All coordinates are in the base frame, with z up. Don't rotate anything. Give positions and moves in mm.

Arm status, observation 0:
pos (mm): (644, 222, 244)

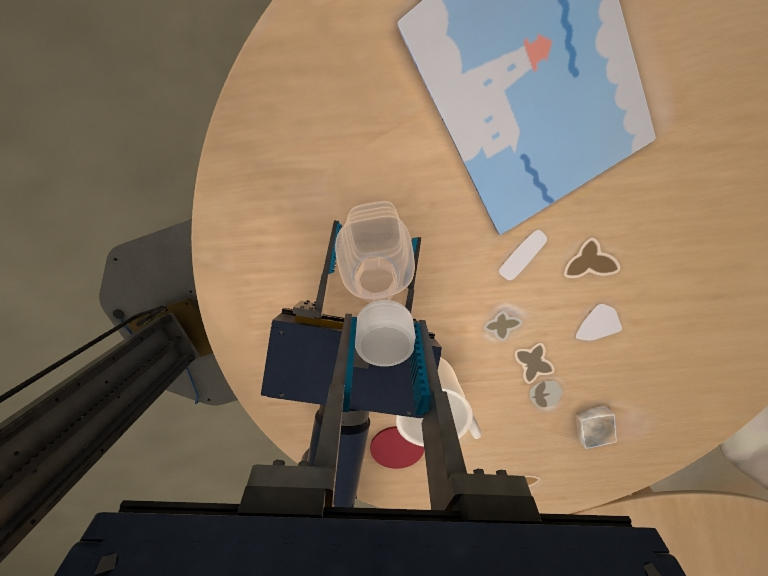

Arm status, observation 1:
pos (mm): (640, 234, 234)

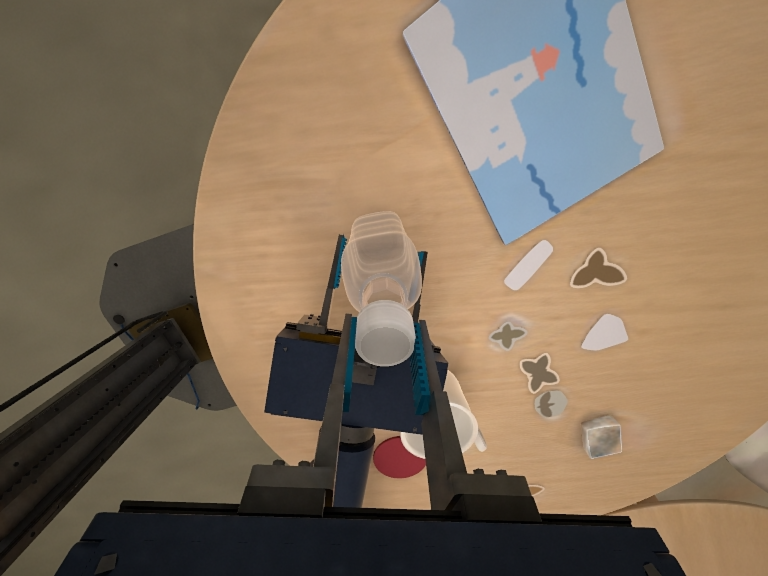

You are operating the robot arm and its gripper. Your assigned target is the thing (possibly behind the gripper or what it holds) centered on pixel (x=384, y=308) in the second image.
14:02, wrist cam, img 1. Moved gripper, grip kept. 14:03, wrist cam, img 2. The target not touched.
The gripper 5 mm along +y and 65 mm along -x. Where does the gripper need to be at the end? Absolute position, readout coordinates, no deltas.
(575, 239, 234)
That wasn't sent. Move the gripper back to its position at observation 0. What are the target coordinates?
(644, 222, 244)
